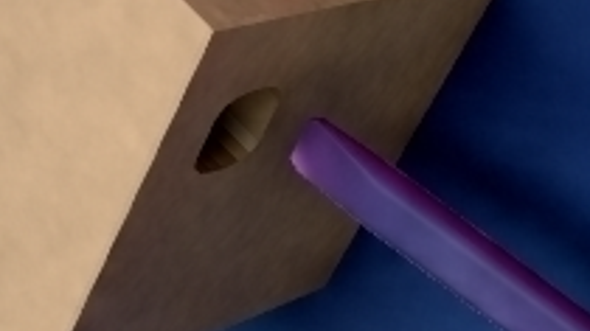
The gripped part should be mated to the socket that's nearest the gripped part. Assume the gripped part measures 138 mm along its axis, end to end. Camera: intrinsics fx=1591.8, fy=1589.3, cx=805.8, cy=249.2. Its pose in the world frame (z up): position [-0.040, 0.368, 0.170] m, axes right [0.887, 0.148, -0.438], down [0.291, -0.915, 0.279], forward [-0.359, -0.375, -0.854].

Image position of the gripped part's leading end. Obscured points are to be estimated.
x=301, y=137
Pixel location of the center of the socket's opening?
x=238, y=130
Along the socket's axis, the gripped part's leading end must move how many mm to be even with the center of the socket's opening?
4.7 mm
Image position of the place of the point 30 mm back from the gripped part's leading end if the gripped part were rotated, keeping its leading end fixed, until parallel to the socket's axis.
x=492, y=326
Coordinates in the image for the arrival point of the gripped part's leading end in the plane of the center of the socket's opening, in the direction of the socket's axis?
x=272, y=109
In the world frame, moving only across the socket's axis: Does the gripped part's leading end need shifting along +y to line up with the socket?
no
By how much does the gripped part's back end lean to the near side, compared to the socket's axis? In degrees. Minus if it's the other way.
-1
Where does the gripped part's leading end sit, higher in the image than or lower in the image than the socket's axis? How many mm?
higher, 4.1 mm
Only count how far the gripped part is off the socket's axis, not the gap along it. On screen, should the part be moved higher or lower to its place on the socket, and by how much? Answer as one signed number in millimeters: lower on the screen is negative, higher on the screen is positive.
-4.1 mm
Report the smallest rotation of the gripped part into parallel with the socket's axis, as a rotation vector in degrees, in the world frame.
[-3, -5, -5]
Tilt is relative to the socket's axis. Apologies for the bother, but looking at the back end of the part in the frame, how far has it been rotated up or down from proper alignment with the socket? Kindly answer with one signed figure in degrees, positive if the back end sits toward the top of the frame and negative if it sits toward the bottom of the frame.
+7°
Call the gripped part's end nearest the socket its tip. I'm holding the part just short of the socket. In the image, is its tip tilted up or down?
Down
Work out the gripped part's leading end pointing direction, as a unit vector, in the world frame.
[-0.92, 0.38, 0.10]
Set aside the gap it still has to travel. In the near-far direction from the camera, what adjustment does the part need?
Move it nearer the camera.
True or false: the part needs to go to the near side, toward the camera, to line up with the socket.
True
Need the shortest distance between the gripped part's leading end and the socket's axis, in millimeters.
4.5 mm
